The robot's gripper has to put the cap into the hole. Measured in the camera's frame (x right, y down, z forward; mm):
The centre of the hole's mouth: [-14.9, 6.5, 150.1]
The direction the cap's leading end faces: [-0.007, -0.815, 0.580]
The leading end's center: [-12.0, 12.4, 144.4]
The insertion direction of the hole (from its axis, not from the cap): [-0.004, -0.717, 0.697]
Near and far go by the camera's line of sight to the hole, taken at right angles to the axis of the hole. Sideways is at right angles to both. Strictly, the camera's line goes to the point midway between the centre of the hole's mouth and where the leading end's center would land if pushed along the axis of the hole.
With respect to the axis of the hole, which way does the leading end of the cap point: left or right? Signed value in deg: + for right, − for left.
-1

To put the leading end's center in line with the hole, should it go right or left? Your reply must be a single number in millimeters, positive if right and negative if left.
-2.9

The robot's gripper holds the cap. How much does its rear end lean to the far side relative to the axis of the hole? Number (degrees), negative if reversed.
+9
